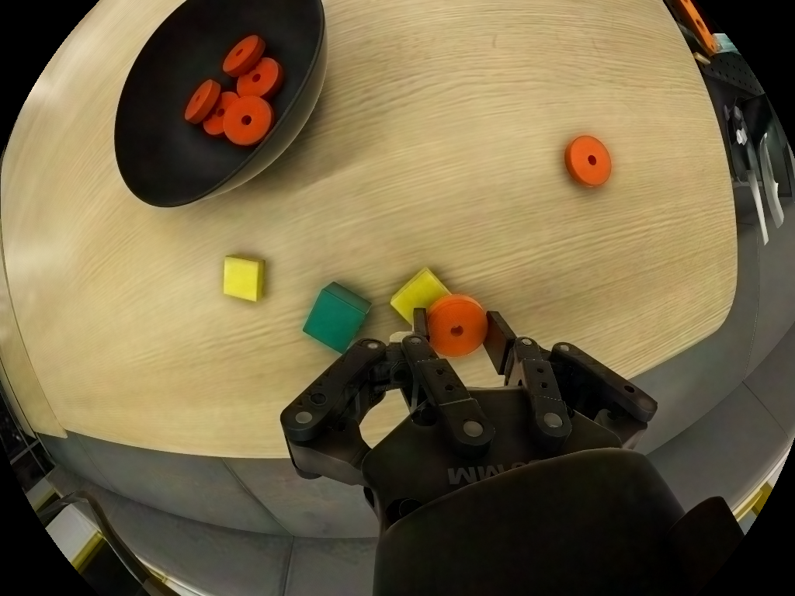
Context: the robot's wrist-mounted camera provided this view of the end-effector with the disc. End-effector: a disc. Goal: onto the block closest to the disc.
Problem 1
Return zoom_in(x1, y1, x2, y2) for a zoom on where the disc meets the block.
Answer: zoom_in(360, 210, 550, 400)
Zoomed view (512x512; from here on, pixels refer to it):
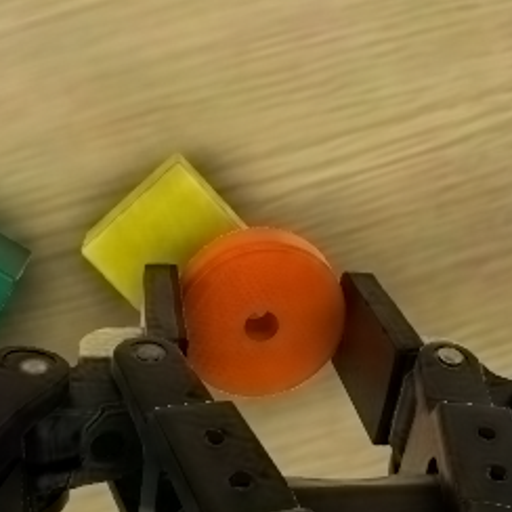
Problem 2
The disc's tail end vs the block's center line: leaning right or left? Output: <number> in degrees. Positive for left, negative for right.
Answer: -1
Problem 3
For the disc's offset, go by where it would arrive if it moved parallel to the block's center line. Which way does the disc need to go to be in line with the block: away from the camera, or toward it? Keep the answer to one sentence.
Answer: It needs to go toward the camera.
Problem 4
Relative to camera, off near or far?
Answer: Far
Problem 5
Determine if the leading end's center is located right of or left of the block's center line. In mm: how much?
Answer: Right, 15.7 mm
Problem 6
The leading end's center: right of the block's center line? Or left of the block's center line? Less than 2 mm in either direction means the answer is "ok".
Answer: Right
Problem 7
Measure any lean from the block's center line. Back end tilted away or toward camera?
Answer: away
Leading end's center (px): x=254, y=303
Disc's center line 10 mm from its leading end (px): x=262, y=325
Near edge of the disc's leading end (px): x=240, y=227
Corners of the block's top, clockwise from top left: x=78, y=251, x=178, y=160, x=267, y=256, x=167, y=342
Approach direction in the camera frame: [0.07, -0.25, 0.96]
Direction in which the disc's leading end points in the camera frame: [0.01, -0.37, 0.93]
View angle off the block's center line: 16°
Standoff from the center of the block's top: 11.6 mm
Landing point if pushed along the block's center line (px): x=249, y=287
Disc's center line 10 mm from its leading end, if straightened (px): x=260, y=319
